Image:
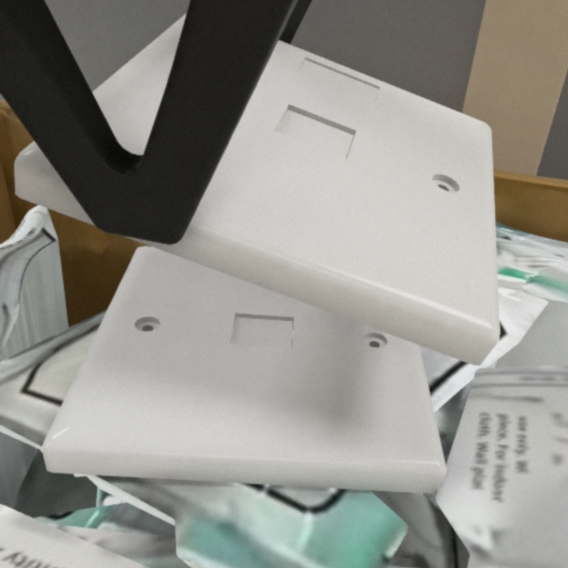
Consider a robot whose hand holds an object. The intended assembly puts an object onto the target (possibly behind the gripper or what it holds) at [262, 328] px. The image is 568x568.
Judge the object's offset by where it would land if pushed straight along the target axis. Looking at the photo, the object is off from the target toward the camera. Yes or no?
Yes
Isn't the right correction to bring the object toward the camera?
No
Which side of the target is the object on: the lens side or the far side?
the lens side
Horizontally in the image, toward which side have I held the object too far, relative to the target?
The right.
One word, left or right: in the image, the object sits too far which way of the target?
right
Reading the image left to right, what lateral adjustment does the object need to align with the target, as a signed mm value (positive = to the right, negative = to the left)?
-8.2 mm
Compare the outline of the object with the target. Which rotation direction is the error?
Clockwise
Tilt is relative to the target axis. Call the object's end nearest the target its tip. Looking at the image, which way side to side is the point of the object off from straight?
Left
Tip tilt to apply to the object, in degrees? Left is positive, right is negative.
-12°
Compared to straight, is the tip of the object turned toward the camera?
No
